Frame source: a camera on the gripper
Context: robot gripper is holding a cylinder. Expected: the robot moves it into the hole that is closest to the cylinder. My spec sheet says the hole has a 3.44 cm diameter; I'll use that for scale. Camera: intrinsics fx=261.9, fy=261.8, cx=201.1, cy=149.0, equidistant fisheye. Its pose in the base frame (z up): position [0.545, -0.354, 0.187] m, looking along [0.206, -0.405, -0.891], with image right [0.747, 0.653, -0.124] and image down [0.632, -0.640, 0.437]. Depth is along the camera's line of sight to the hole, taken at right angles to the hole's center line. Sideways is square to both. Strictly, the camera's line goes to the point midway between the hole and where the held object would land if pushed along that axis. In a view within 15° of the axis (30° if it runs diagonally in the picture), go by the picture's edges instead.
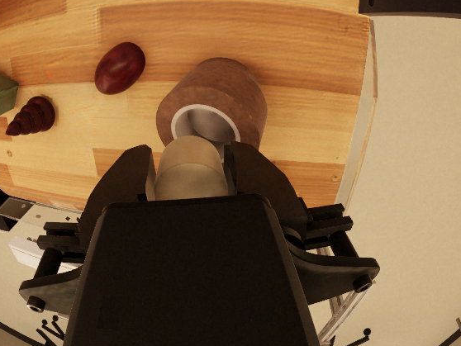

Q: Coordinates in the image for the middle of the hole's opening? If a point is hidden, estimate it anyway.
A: (204, 136)

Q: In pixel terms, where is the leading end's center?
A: (190, 163)

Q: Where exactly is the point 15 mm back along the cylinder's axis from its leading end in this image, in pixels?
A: (190, 178)

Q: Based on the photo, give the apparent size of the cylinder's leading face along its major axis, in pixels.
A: 60

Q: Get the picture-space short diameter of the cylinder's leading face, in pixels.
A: 54

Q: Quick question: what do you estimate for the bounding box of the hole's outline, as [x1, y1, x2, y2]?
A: [175, 108, 235, 160]

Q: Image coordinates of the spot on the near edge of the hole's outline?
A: (217, 113)

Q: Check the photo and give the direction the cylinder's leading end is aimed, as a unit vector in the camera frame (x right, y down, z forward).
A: [-0.05, -0.38, 0.93]

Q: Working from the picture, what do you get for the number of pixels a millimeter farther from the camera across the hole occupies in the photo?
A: 1.4

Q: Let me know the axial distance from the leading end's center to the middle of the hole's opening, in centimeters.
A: 2.13

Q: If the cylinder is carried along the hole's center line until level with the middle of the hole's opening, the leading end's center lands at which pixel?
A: (204, 137)

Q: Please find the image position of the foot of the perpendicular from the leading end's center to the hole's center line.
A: (189, 162)

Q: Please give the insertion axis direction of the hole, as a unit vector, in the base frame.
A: [0.00, 0.33, -0.94]

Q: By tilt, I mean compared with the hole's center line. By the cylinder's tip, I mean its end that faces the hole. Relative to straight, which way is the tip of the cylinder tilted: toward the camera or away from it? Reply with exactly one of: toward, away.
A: away

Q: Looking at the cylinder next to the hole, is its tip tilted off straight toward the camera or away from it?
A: Its tip is tilted off away from the camera.

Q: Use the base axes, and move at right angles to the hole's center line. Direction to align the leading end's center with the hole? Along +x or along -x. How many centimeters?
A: 0.05 cm -x

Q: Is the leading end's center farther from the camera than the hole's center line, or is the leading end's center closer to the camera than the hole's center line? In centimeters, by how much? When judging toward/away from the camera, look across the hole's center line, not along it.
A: 0.05 cm farther

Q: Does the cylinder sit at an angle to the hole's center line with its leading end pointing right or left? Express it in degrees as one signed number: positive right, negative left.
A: -12

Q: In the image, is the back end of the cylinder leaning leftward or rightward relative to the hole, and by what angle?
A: Rightward, 12°

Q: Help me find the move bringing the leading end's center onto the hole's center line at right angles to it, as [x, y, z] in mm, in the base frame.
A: [-0.5, 0.3, 0.1]
